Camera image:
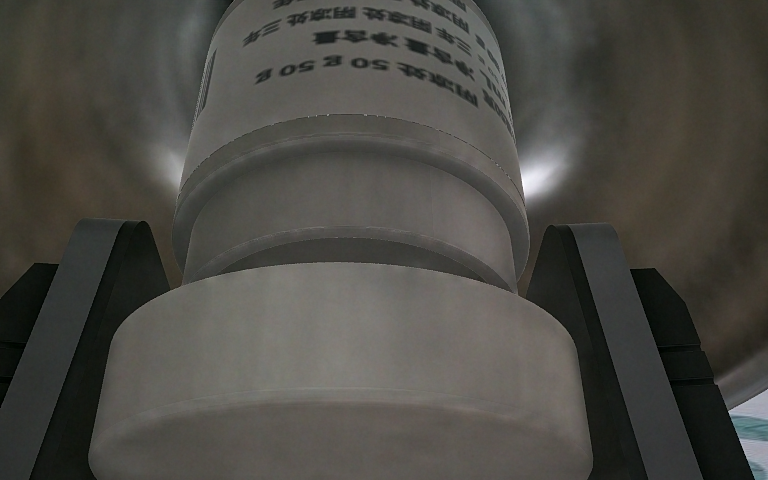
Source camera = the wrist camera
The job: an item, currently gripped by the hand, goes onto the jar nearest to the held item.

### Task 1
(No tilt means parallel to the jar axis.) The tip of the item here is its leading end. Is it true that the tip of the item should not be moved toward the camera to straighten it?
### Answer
Yes

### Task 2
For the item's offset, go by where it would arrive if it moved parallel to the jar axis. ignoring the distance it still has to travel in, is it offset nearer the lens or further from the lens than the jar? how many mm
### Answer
nearer the lens, 6.1 mm

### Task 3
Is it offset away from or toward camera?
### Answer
Toward
